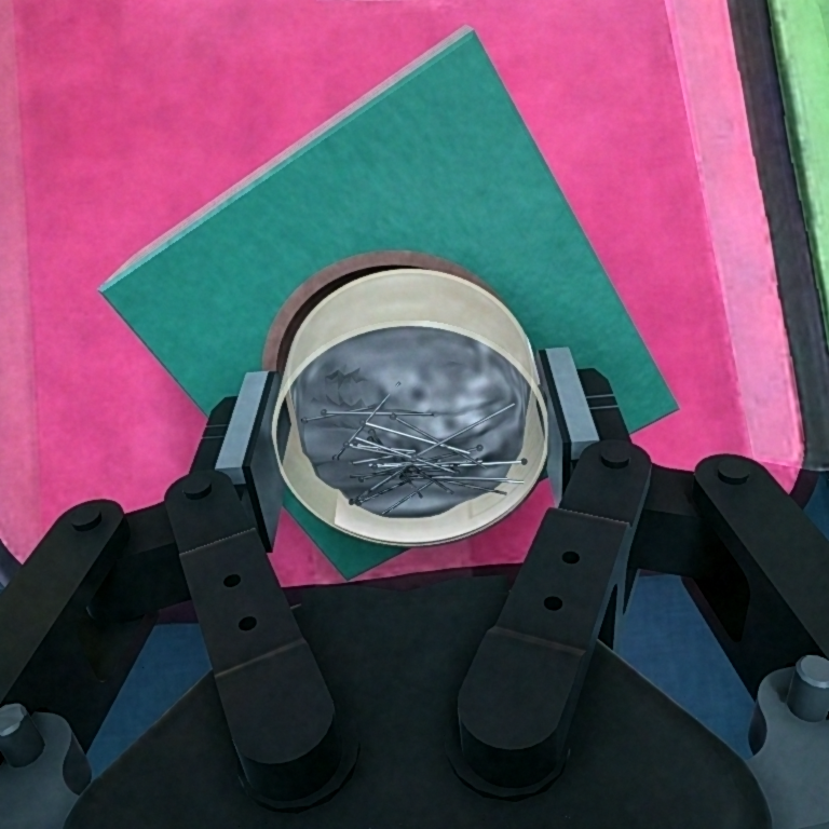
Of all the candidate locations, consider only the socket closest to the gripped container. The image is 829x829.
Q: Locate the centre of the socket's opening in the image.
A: [395, 380]

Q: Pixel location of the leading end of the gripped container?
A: [410, 382]

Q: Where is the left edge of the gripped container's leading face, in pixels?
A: [286, 380]

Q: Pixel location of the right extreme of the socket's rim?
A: [514, 383]

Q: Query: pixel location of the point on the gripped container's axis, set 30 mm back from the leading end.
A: [410, 459]

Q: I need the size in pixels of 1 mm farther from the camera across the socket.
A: 3.6

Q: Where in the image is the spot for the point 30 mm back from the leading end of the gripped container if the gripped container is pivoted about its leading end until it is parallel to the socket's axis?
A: [410, 446]

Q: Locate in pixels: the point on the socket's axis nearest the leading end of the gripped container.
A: [394, 402]

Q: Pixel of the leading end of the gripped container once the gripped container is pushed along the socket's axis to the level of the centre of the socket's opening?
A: [411, 361]

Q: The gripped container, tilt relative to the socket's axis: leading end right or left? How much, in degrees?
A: 0°

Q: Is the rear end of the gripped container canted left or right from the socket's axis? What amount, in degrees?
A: 0°

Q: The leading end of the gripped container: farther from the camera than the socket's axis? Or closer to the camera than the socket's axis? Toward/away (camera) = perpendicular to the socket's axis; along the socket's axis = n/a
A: closer

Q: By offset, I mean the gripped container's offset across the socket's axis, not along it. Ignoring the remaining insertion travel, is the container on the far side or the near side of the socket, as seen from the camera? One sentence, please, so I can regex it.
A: It is on the near side.

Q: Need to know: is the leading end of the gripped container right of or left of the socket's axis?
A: right

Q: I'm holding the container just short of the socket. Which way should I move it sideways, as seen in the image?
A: Left.

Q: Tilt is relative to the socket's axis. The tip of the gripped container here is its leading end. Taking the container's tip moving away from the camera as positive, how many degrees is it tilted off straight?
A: -6°

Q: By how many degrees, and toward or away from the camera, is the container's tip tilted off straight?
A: 6 degrees, toward the camera.
